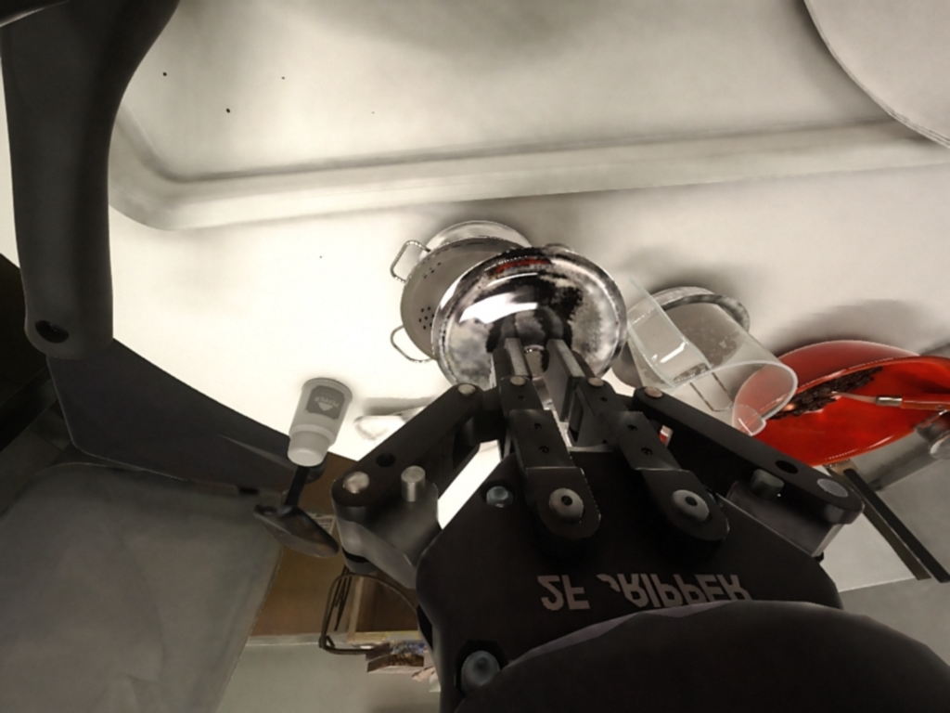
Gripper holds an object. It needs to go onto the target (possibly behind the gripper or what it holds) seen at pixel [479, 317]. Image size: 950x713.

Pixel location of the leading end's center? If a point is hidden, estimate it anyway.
(528, 341)
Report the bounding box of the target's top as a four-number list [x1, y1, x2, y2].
[399, 242, 558, 370]
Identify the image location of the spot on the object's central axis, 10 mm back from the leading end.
(530, 352)
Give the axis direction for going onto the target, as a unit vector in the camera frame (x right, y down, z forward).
[-0.03, -0.70, 0.71]
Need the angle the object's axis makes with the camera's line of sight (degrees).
35
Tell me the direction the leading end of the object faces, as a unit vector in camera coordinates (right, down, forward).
[-0.02, -0.60, 0.80]
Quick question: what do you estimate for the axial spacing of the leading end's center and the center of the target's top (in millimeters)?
44.9
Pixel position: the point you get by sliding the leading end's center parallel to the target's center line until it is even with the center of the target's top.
(517, 290)
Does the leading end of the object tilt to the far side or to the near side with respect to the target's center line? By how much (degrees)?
8° to the far side
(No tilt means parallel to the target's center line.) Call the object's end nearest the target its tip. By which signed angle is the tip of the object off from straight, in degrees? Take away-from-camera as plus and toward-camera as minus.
+8°
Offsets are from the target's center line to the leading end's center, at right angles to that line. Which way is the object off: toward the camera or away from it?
Toward the camera, 15.9 mm.
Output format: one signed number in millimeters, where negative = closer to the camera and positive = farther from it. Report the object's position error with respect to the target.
-15.9
